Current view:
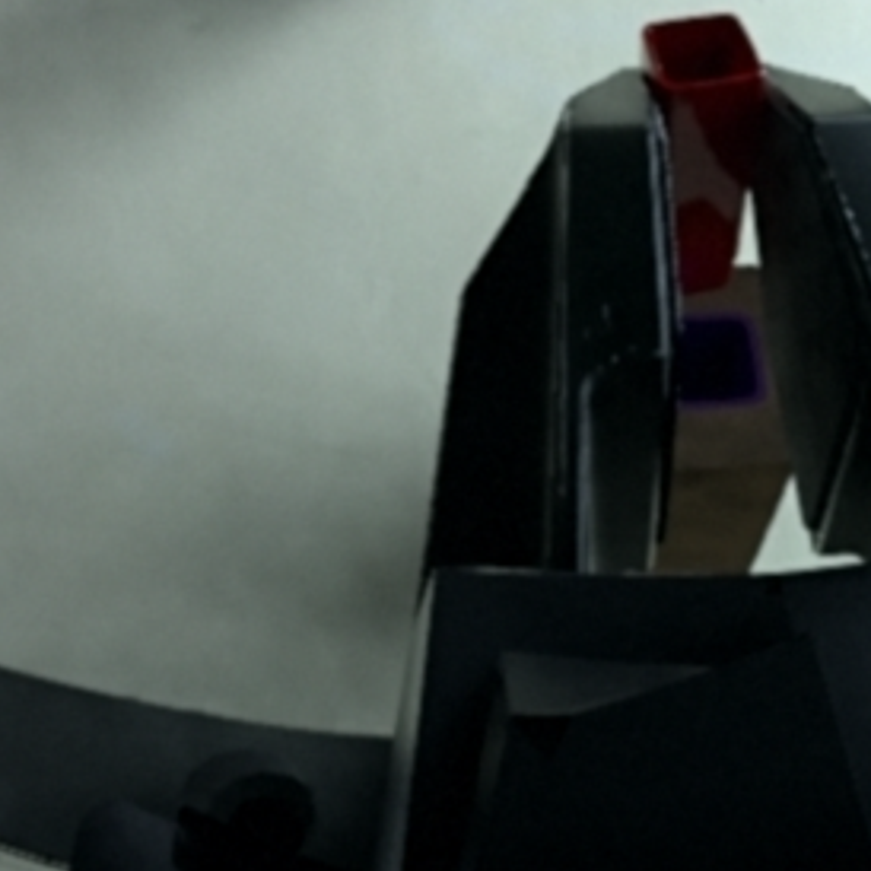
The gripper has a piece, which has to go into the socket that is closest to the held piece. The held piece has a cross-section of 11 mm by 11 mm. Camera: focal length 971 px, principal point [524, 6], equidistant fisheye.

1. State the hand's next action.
Swing the piece's back end 4° to the far side, pivoting on its leading end. Roll it 7° clockwise, as seen from its back end. Shift the piece 4 mm right and 9 mm to the near side. Then slide it straight in.
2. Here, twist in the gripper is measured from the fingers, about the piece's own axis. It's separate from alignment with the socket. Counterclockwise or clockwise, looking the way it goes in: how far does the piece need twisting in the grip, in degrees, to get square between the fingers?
clockwise, 9 degrees
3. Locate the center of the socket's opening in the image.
[703, 359]
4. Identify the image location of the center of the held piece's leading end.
[684, 265]
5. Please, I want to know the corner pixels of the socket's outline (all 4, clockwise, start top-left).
[649, 321], [746, 317], [761, 397], [657, 403]
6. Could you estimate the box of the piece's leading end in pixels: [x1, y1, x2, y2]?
[636, 228, 734, 304]
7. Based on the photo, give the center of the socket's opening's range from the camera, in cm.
12.2 cm
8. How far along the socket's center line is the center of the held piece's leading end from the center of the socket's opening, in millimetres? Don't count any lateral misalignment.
7 mm
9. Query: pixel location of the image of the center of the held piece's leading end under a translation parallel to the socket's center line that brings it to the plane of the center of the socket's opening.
[679, 299]
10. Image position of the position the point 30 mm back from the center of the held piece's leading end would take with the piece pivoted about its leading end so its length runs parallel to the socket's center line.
[710, 74]
